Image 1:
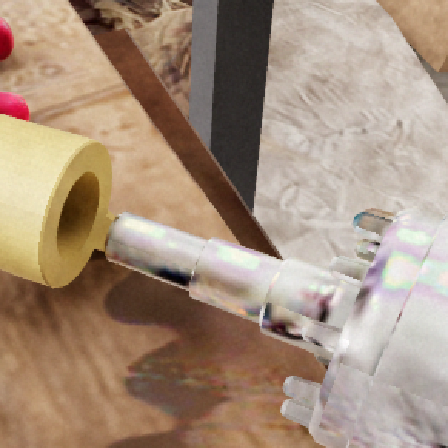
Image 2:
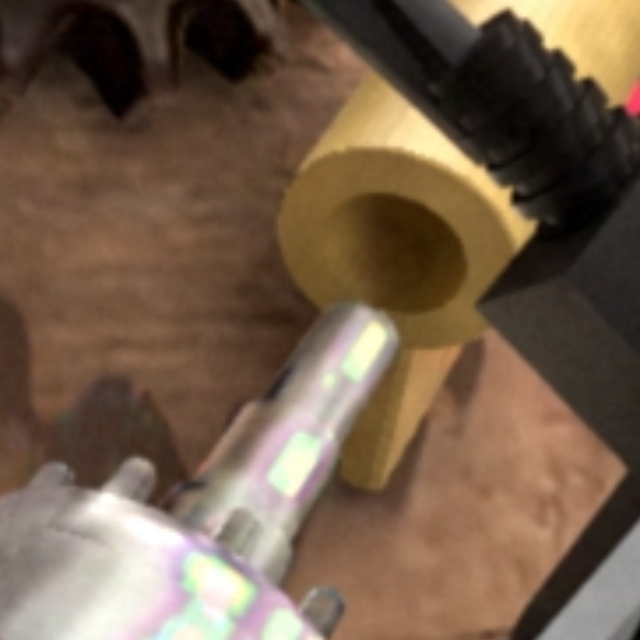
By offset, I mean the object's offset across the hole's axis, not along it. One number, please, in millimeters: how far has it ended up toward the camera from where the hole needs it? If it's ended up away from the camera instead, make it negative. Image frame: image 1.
-8.9 mm
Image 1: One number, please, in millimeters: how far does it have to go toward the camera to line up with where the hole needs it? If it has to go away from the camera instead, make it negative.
+8.9 mm
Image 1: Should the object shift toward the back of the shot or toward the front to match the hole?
Toward the front
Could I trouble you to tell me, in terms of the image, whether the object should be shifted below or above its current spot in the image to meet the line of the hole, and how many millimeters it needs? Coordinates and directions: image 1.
Above, 1.5 mm
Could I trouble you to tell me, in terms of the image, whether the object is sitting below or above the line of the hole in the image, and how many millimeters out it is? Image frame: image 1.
Below, 1.5 mm
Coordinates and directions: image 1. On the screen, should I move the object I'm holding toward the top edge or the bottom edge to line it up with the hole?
top
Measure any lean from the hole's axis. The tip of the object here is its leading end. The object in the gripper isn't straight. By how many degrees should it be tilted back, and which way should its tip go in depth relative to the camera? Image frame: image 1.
3°, tip away from the camera
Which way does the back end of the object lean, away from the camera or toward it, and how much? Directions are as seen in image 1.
Away from the camera, 3 degrees.
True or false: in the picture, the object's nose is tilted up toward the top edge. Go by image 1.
True
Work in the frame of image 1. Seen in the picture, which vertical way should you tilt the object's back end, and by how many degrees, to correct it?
Up, 3°
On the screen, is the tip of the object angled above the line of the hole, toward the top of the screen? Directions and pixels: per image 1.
Yes
